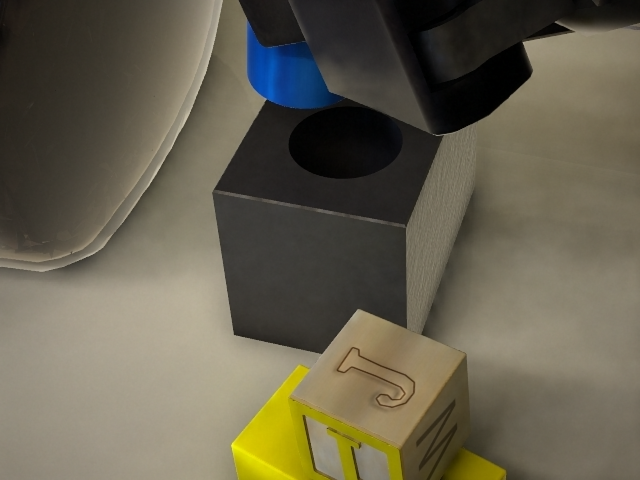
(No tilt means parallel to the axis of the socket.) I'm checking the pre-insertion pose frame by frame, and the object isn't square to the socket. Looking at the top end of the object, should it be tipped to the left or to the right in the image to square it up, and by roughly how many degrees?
To the left, about 6°

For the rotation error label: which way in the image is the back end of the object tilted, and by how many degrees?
Right, 6°

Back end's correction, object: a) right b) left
b

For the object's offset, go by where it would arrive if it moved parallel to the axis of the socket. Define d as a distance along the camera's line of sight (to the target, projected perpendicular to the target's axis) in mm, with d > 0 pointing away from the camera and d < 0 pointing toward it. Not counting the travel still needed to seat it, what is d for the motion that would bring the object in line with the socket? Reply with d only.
-2.7

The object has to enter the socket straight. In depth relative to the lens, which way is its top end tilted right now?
Toward the lens

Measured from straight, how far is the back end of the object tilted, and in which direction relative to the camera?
2°, toward the camera

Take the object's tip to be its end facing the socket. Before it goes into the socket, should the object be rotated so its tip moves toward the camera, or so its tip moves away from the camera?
It should be rotated so its tip moves toward the camera.

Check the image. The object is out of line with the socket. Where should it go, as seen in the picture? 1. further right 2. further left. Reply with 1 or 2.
1

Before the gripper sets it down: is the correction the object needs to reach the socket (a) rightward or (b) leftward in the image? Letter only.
a
